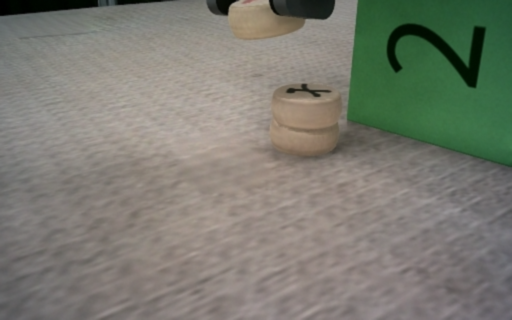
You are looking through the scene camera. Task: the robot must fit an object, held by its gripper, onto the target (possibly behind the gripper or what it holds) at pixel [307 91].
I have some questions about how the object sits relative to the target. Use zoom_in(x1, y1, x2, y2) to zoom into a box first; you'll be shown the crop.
zoom_in(190, 0, 420, 230)
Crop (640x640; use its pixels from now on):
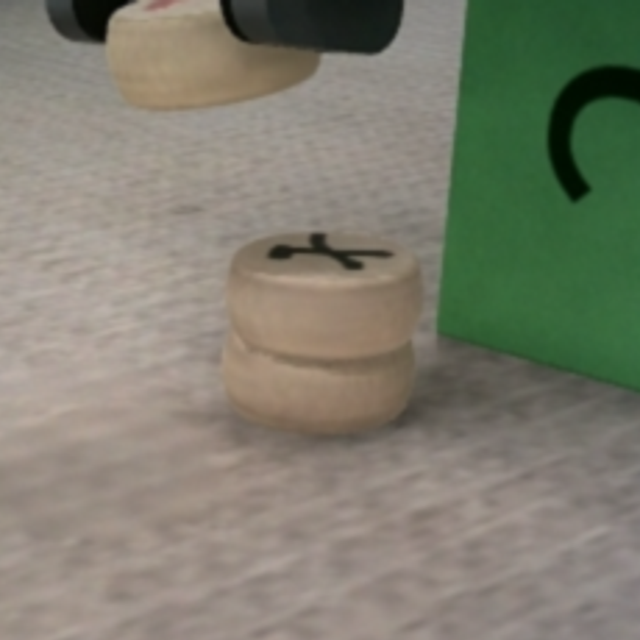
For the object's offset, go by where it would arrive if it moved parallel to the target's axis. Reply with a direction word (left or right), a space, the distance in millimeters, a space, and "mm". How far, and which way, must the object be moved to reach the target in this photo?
right 12.7 mm
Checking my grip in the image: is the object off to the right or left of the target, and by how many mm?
Left, 12.7 mm
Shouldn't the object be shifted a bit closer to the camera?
No
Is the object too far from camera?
No
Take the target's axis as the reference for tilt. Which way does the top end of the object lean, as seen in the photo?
Left
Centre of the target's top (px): (325, 253)
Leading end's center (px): (221, 86)
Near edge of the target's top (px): (328, 281)
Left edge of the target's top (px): (230, 253)
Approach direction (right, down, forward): [0.01, 0.91, 0.41]
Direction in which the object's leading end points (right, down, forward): [0.16, 0.89, 0.43]
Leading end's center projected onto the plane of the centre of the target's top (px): (221, 258)
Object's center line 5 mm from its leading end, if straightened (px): (221, 41)
